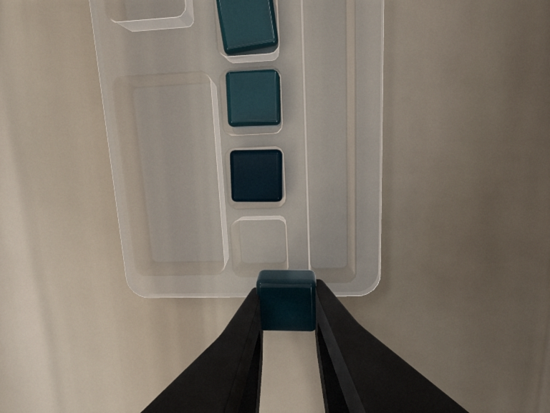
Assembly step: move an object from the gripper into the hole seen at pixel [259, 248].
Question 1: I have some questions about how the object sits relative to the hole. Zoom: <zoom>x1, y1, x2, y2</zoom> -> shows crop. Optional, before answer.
<zoom>160, 130, 400, 370</zoom>
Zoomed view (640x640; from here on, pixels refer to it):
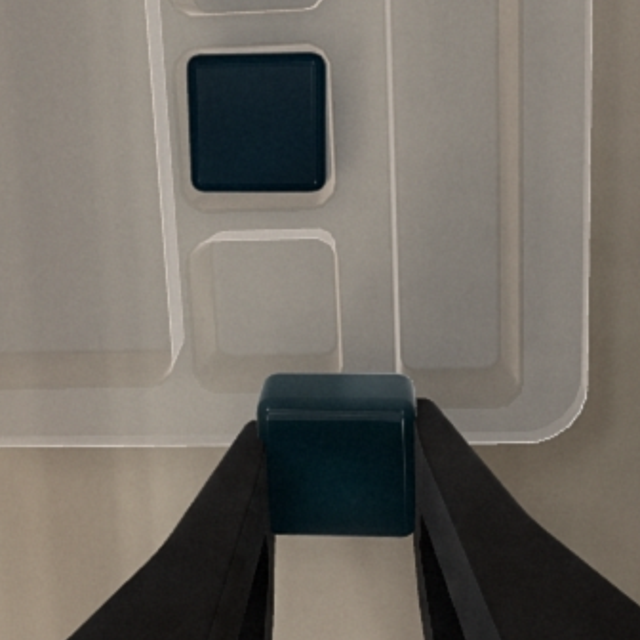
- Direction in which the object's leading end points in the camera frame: [0.09, -0.30, 0.95]

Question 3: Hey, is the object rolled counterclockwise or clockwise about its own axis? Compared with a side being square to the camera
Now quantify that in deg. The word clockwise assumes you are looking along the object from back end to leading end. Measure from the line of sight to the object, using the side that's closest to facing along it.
6° counterclockwise

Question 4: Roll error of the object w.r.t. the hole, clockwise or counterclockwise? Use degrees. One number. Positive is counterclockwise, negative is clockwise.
-1
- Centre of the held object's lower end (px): (340, 432)

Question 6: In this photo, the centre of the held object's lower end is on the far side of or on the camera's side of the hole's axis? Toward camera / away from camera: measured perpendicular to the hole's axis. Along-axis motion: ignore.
Far side

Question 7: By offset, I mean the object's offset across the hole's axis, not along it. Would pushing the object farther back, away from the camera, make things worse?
Yes
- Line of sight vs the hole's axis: 19°
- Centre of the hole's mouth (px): (265, 316)
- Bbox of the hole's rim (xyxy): [185, 237, 343, 392]
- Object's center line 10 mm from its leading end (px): (336, 477)

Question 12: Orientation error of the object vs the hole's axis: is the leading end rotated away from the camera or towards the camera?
Towards

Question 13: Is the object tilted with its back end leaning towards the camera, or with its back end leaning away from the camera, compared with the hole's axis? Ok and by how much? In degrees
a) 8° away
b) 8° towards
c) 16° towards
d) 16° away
a
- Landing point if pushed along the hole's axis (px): (342, 408)
